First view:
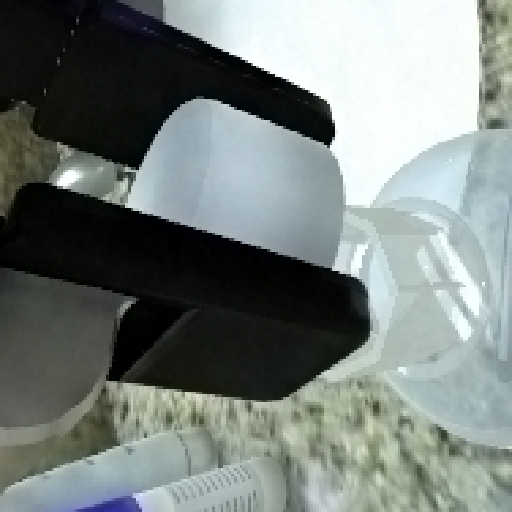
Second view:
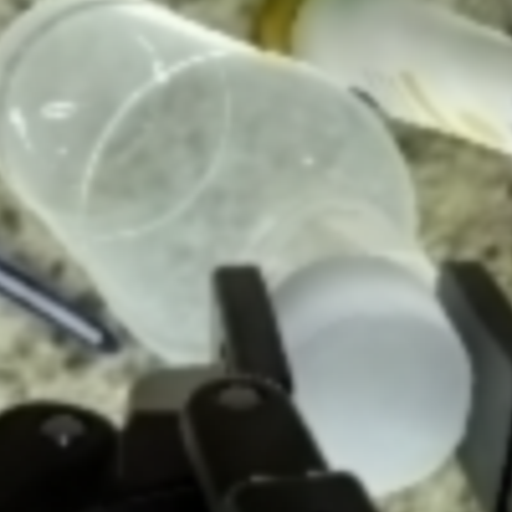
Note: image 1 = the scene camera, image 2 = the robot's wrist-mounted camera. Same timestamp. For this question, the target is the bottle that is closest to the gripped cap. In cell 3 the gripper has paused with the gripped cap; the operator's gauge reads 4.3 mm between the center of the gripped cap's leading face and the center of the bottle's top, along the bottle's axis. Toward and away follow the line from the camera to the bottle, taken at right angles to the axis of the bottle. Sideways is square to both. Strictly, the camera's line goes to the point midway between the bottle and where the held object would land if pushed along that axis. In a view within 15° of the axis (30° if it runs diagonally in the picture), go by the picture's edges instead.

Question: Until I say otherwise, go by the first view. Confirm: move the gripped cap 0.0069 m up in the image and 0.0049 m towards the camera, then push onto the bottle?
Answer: Not yet. That move goes the wrong way. Swing the gripped cap's tail end 13 deg down in the image and 10 deg towards the camera, pivoting on its leading end. Shift the gripped cap 0.0069 m down in the image and 0.0049 m towards the camera. Then guide it straight on.
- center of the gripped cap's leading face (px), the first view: (282, 239)
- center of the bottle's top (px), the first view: (329, 290)
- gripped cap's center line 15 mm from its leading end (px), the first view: (182, 208)
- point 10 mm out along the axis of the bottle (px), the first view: (271, 292)
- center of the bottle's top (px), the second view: (384, 321)
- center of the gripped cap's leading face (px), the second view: (346, 346)
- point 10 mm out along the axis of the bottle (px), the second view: (418, 348)
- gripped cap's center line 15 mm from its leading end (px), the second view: (367, 397)
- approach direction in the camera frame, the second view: [-0.25, -0.33, 0.91]
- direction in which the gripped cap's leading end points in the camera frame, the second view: [0.04, -0.37, 0.93]
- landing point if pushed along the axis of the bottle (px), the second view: (333, 334)
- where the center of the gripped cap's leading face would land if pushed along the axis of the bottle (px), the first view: (305, 240)
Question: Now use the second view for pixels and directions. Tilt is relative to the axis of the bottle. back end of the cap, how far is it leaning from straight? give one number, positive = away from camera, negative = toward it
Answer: -11°
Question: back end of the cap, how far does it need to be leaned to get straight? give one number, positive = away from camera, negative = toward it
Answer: +11°
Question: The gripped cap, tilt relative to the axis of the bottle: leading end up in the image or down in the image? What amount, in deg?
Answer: up, 12 deg
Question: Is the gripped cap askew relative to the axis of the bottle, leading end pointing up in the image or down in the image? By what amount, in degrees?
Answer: up, 12 deg
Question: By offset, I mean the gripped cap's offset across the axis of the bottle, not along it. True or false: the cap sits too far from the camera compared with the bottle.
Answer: False
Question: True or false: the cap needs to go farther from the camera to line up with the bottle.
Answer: True
